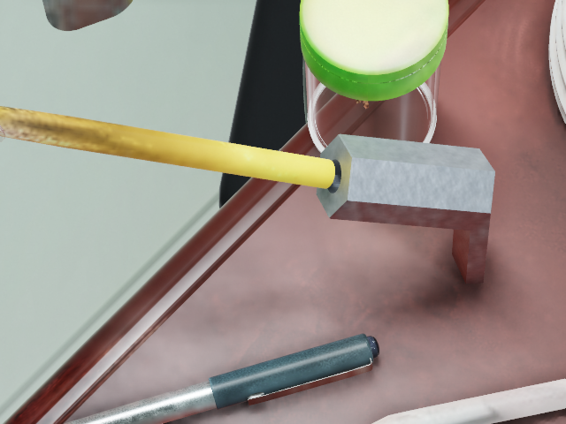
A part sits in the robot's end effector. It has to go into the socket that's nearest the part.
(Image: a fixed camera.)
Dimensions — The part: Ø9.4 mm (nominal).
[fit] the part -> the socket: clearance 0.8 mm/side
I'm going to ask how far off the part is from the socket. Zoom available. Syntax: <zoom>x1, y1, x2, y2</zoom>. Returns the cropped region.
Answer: <zoom>240, 80, 400, 240</zoom>
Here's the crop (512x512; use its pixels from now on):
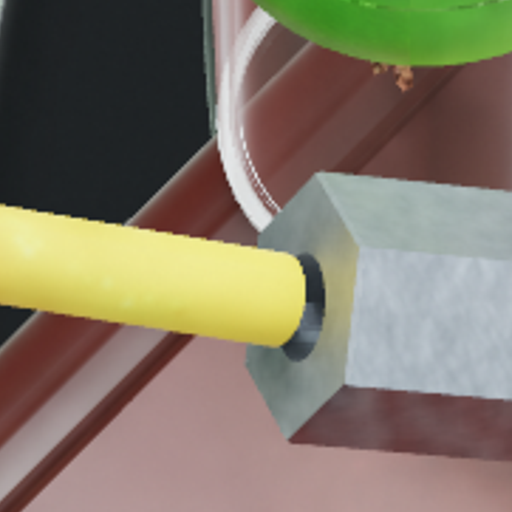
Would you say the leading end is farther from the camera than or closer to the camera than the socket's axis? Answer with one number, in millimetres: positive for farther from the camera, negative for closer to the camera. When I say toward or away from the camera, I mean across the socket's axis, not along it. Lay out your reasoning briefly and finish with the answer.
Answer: Leading end at (278, 300), socket at (300, 307)
Gap along the axis ≈ 2.7 mm
Pushed straight in, it lands at (302, 302)
Its miss has a component of 1.0 px closer to the camera
Scale that way ≈ 4.38 px/mm
Offset = 1.0 / 4.38 = 0.2 mm
Final answer: -0.2
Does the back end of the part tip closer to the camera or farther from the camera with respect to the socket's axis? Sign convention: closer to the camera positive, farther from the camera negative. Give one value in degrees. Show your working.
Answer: Leading end at (278, 300)
20 mm back along its center line: (110, 272)
If it were straight, that would be at (95, 282)
The difference has a component of 11.7 px closer to the camera
At about 4.16 px/mm, that's 11.7 / 4.16 = 2.8 mm
Its back end leans asin(2.8 / 20) = 8° that way, so its leading end points farther from the camera
Final answer: +8
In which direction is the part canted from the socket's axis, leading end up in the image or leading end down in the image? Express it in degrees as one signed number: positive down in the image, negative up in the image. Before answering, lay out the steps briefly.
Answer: Leading end at (278, 300)
20 mm back along its center line: (110, 272)
If it were straight, that would be at (95, 282)
The difference has a component of 11.3 px up in the image
At about 10.21 px/mm, that's 11.3 / 10.21 = 1.1 mm
Its back end leans asin(1.1 / 20) = 3° that way, so its leading end points down in the image
Final answer: +3
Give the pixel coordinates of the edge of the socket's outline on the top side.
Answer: (306, 252)
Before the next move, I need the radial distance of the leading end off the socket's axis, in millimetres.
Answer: 0.6 mm
